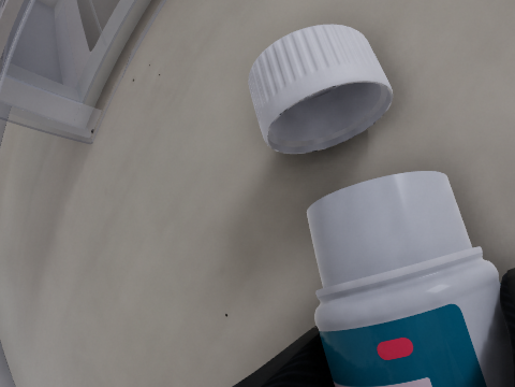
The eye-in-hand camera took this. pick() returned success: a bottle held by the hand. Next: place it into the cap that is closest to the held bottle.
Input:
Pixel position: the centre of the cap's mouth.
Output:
[331, 121]

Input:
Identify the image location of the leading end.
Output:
[378, 200]

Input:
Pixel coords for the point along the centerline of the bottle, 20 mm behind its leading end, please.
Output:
[404, 291]

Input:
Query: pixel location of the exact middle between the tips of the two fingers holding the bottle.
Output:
[433, 332]

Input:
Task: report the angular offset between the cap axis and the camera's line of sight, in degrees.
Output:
66.2 deg

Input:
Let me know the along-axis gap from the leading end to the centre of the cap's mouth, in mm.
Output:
24.7 mm

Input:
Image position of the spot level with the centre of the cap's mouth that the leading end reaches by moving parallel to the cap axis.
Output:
[335, 103]

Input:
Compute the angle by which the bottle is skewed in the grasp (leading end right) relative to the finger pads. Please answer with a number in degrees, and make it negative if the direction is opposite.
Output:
0.1

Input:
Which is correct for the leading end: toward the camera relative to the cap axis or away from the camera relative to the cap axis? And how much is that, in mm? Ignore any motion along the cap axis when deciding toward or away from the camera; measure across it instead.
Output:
Toward, 8.7 mm

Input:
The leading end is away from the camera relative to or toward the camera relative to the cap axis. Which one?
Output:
Toward

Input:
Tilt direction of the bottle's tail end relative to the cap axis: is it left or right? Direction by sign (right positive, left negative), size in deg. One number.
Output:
-9.2

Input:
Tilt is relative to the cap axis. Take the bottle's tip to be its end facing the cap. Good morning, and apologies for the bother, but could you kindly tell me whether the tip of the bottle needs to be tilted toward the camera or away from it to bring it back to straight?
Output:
Toward

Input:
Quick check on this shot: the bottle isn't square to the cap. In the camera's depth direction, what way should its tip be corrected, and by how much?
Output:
Toward the camera, 5.0°
